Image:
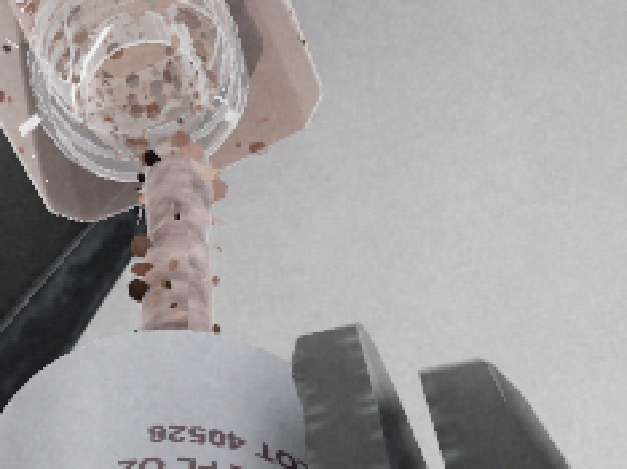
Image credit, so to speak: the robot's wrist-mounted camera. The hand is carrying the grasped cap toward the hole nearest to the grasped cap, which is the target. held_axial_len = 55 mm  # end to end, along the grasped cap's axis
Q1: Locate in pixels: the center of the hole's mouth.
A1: [147, 99]
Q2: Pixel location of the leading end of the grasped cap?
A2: [179, 155]
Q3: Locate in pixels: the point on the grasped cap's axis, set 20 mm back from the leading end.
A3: [173, 394]
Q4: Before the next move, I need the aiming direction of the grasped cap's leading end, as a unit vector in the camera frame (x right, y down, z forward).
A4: [0.04, -0.56, 0.83]
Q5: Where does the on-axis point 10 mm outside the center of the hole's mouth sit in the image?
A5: [179, 190]
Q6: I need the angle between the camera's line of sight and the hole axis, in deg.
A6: 28.0°
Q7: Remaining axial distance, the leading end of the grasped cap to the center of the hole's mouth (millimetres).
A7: 6 mm
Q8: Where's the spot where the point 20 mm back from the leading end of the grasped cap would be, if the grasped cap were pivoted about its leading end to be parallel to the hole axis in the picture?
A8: [262, 383]
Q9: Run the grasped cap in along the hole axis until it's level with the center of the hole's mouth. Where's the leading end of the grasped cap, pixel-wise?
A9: [160, 103]
